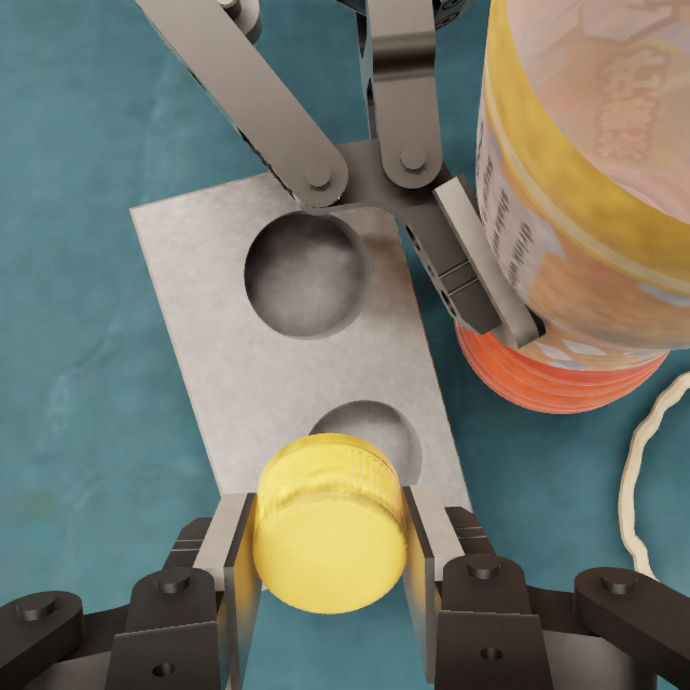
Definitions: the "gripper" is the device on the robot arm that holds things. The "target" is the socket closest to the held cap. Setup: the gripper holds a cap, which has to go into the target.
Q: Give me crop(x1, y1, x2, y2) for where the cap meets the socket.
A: crop(170, 260, 600, 690)
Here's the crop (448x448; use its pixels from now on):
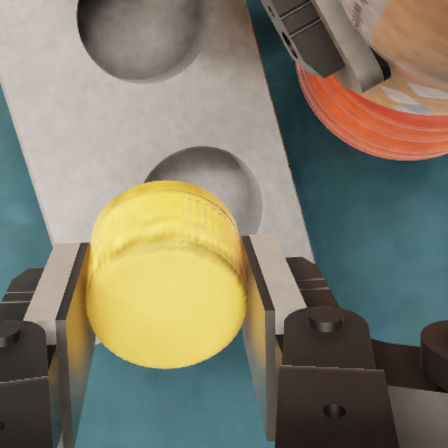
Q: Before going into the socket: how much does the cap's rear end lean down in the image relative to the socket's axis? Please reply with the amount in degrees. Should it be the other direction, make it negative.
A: 18
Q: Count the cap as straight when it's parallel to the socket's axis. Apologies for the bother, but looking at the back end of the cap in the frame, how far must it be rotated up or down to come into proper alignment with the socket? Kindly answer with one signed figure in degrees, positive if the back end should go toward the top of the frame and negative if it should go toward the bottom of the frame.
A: +18°
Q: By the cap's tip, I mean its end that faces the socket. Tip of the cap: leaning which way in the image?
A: Right
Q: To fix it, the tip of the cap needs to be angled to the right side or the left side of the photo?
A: It needs to be angled to the left side.
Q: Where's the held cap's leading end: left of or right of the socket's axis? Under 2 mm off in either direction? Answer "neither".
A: left
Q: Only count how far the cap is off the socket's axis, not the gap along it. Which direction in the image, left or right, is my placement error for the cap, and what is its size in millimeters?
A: Left, 16 mm
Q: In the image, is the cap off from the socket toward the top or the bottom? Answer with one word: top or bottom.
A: top
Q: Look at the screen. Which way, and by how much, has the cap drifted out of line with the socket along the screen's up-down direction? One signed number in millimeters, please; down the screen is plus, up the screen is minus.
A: -3 mm
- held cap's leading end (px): [165, 245]
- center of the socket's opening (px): [200, 210]
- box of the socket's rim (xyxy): [136, 146, 262, 273]
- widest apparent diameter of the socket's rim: 131 px
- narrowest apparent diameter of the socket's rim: 122 px
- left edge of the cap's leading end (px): [90, 242]
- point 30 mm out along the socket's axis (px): [233, 243]
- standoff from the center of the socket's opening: 36 mm
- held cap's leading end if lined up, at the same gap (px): [241, 251]
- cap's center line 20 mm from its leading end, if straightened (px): [187, 276]
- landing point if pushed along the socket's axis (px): [136, 204]
